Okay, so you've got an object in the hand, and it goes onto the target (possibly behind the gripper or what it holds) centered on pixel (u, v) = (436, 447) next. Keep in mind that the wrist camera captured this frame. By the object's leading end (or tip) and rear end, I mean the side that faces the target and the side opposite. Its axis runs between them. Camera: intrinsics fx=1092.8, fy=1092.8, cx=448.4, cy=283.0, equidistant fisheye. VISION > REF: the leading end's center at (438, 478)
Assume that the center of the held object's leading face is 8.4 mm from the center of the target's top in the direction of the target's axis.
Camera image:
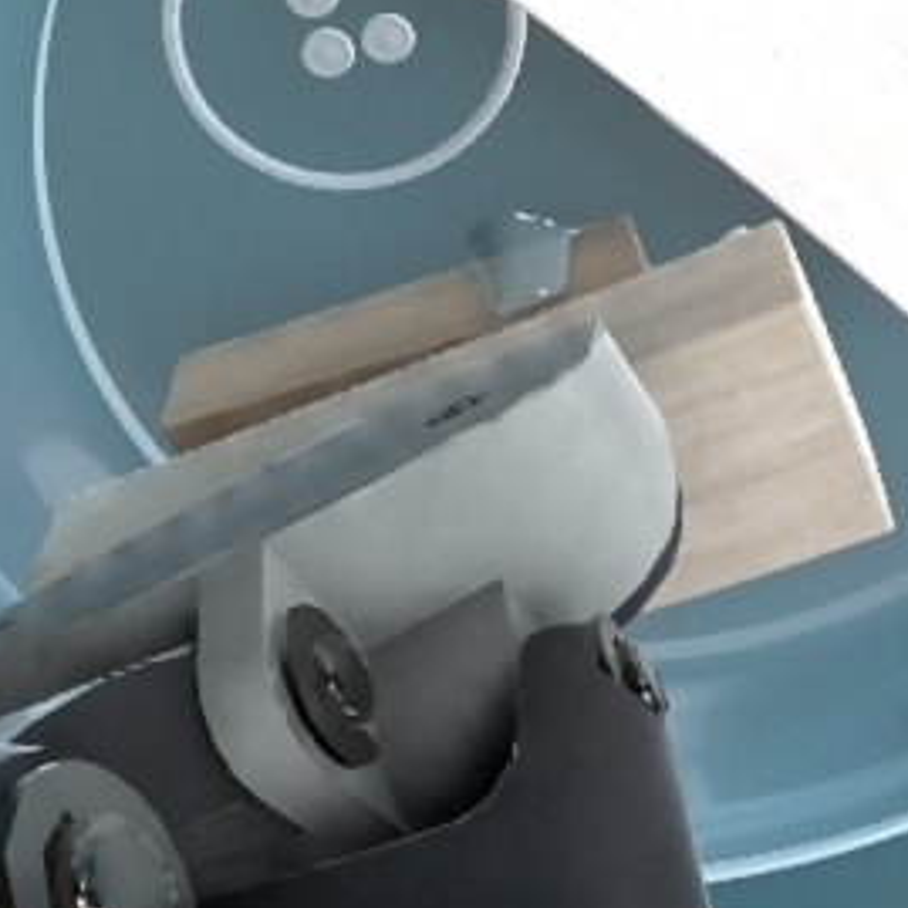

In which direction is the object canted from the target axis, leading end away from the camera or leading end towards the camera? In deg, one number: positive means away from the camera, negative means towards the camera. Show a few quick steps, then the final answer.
If it were straight, the object would be seen about 43° from end-on
It's seen about 42° from end-on
Its rear end leans 43 - 42 = 1° towards the camera, so its leading end points away from the camera
=> 1
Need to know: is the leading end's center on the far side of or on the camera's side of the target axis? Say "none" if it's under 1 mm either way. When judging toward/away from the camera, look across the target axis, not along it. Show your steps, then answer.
Leading end at (438, 478), target at (436, 447)
Gap along the axis ≈ 8.4 mm
Pushed straight on, it lands at (435, 429)
Its miss has a component of 18.6 px towards the camera
Scale that way ≈ 6.4 px/mm
Offset = 18.6 / 6.4 = 2.9 mm
=> Camera's side
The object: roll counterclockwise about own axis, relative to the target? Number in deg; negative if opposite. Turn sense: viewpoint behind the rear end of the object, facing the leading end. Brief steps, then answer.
Across its leading end, its midline runs from (138, 575) to (828, 334)
Matched to the target, that would run from (106, 534) to (844, 391)
So it's rolled about 10° counterclockwise
=> 10
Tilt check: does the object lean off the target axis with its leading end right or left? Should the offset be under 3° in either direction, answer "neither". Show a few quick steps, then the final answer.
Leading end at (438, 478)
10 mm back along its center line: (427, 540)
If it were straight, that would be at (441, 542)
The difference has a component of 14.1 px left
At about 9.59 px/mm, that's 14.1 / 9.59 = 1.5 mm
Its rear end leans asin(1.5 / 10) = 9° that way, so its leading end points right
=> Right
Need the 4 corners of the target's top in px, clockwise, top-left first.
(154, 426), (654, 272), (706, 461), (261, 584)
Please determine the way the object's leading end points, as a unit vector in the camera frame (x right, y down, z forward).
[0.11, -0.52, 0.85]
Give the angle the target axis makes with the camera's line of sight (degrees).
41°
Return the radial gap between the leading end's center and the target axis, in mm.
2.9 mm
